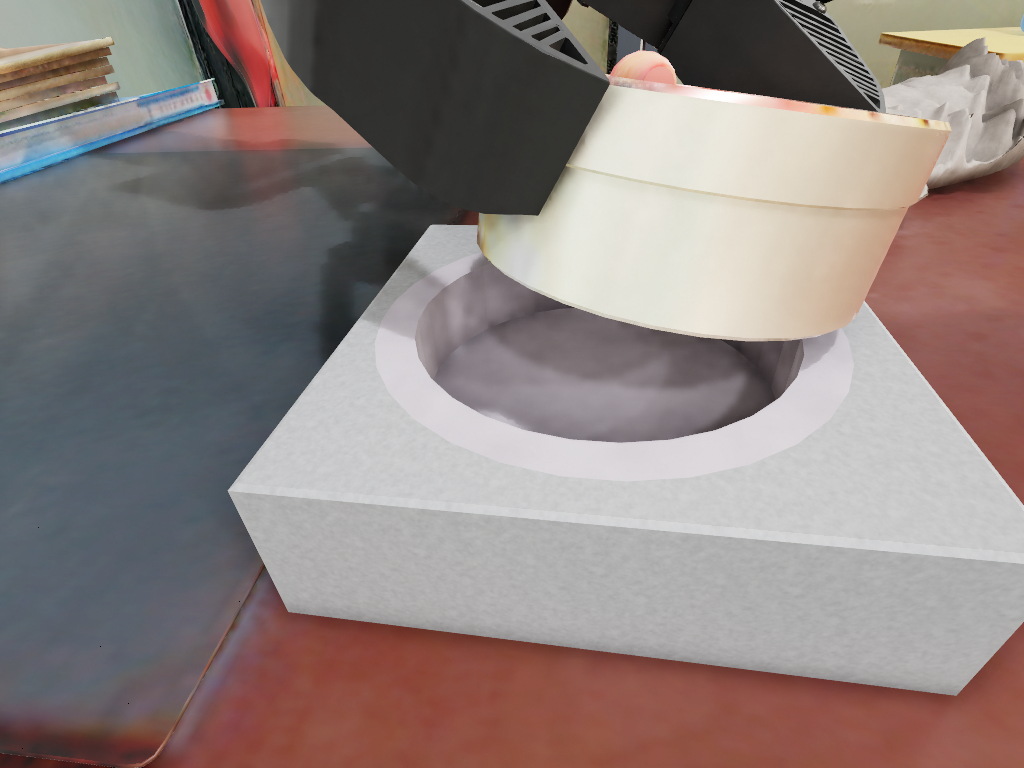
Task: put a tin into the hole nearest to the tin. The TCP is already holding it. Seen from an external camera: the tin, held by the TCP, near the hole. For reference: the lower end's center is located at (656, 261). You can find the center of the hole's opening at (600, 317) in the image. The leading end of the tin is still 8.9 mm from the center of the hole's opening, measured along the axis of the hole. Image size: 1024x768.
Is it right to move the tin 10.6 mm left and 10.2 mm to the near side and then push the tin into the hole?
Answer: No. Tilt the tin's rear end 8 deg left and 7 deg to the near side, pivoting on its lower end. Then make that move, and push it straight in.
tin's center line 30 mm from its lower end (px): (697, 104)
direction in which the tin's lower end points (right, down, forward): [-0.12, 0.85, 0.51]
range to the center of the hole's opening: 11.8 cm
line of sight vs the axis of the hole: 61 deg
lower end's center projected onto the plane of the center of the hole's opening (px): (652, 298)
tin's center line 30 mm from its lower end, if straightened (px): (675, 104)
